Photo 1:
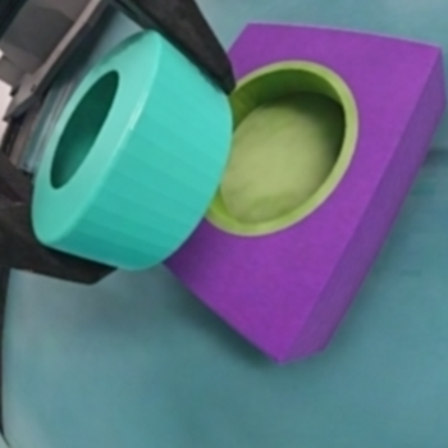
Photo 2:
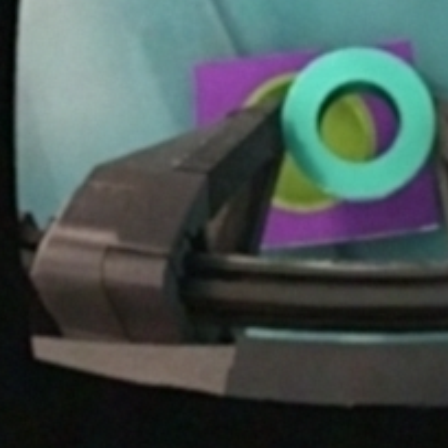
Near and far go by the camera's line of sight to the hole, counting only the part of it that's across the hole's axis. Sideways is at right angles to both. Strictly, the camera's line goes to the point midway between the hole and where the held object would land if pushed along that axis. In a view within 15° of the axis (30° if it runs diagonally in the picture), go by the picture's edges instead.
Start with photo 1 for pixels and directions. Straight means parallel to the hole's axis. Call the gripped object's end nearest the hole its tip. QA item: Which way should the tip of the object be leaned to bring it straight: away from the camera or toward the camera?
The tip should be leaned 4° away from the camera.
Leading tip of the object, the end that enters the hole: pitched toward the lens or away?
Toward the lens
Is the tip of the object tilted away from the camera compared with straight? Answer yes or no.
no
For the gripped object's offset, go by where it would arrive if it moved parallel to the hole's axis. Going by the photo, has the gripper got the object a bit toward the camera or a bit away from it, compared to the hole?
A bit away from the camera, 2 mm.
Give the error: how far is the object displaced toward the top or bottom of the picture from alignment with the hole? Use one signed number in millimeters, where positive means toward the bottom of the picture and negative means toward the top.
+20 mm
